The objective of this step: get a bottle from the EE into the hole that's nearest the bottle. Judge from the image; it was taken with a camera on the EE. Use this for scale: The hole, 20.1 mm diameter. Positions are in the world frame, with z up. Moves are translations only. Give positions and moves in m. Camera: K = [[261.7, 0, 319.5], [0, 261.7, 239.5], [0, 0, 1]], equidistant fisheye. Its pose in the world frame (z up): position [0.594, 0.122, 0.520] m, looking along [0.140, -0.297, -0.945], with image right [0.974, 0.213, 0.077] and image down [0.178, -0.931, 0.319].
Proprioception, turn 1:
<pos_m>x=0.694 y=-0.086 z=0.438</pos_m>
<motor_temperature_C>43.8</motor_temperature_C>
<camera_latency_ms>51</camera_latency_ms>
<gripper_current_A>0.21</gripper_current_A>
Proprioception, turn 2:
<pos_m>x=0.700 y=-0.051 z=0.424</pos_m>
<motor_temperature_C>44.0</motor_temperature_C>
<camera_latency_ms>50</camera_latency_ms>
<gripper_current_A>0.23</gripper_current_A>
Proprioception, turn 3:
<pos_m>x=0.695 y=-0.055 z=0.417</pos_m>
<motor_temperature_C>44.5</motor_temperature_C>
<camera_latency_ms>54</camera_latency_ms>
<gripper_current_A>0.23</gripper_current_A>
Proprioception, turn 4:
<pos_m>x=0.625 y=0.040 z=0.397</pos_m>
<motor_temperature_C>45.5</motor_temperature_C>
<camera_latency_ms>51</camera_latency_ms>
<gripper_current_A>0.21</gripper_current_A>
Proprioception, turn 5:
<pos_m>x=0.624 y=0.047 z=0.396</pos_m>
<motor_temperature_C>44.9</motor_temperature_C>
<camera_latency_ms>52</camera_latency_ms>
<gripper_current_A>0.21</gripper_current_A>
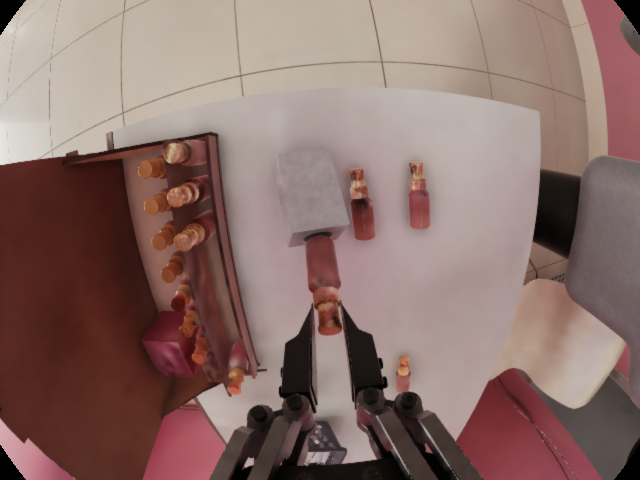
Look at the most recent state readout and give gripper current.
0.21 A
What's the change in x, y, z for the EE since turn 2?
x=-0.076 y=0.098 z=-0.028
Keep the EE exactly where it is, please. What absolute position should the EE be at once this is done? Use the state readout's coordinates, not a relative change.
x=0.624 y=0.047 z=0.396
